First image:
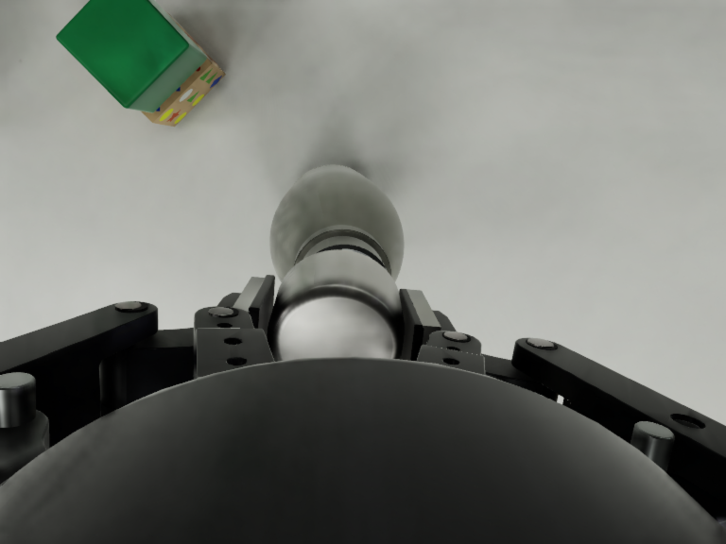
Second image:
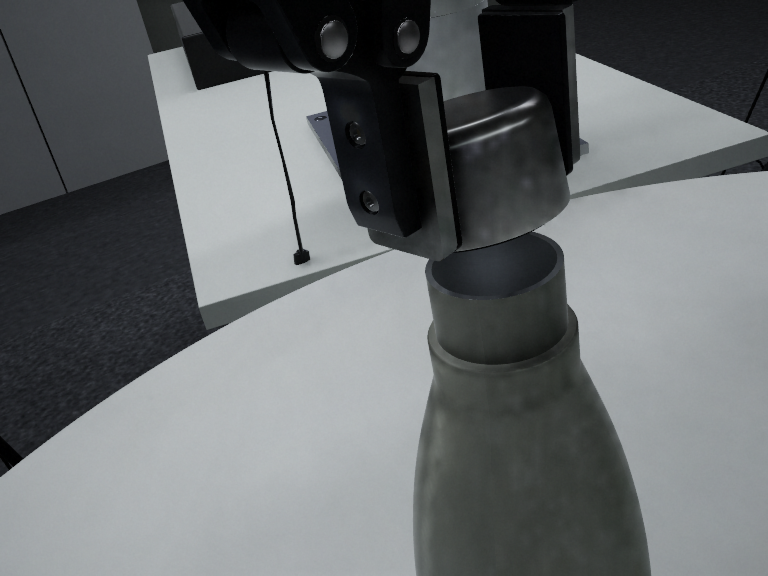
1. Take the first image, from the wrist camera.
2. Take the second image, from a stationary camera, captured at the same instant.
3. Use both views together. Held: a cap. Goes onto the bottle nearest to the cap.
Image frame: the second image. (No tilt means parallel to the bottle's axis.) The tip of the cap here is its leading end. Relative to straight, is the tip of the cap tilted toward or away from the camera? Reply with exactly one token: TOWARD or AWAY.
TOWARD
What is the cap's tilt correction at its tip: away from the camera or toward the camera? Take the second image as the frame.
The tip needs 8° away from the camera.
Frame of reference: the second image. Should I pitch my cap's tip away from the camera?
Yes.
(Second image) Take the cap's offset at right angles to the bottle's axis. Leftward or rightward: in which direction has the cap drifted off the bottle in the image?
Leftward
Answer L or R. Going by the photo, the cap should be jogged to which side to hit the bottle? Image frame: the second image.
R
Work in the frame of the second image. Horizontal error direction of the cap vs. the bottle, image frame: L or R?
L
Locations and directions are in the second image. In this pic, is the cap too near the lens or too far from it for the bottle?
Too far
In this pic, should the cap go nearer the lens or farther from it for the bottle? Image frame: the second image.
Nearer
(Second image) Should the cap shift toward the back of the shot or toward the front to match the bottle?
Toward the front
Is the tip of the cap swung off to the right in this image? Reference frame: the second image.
Yes.
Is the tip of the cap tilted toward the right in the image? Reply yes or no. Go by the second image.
yes
